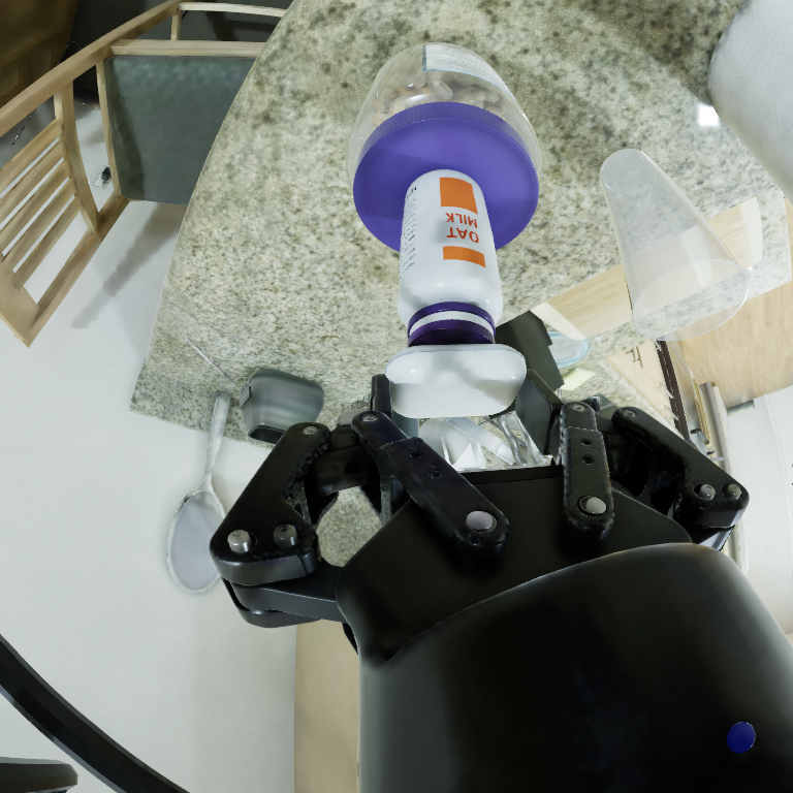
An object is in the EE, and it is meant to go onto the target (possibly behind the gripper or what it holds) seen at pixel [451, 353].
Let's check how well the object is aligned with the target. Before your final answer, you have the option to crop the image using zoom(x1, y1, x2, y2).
zoom(360, 280, 530, 450)
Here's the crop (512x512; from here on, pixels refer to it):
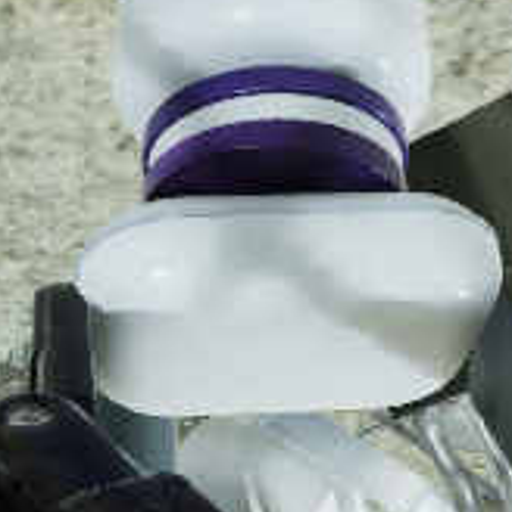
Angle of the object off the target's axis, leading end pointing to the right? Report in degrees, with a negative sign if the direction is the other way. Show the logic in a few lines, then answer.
Leading end at (278, 257)
10 mm back along its center line: (286, 315)
If it were straight, that would be at (280, 318)
The difference has a component of 6.0 px to the right
At about 7.0 px/mm, that's 6.0 / 7.0 = 0.9 mm
Its rear end leans asin(0.9 / 10) = 5° that way, so its leading end points to the left
Answer: -5
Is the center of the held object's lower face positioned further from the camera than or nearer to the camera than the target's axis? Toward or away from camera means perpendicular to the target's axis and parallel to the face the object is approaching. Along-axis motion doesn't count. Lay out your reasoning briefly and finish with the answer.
Leading end at (278, 257), target at (274, 222)
Gap along the axis ≈ 3.0 mm
Pushed straight on, it lands at (278, 239)
Its miss has a component of 17.2 px further from the camera
Scale that way ≈ 3.41 px/mm
Offset = 17.2 / 3.41 = 5.0 mm
Answer: further
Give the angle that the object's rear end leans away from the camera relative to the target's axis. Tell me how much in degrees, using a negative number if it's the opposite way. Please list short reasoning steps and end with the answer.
If it were straight, the object would be seen about 61° from end-on
It's seen about 58° from end-on
Its rear end leans 61 - 58 = 3° nearer to the camera, so its leading end points further from the camera
Answer: -3
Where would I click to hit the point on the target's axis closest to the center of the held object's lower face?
(275, 240)
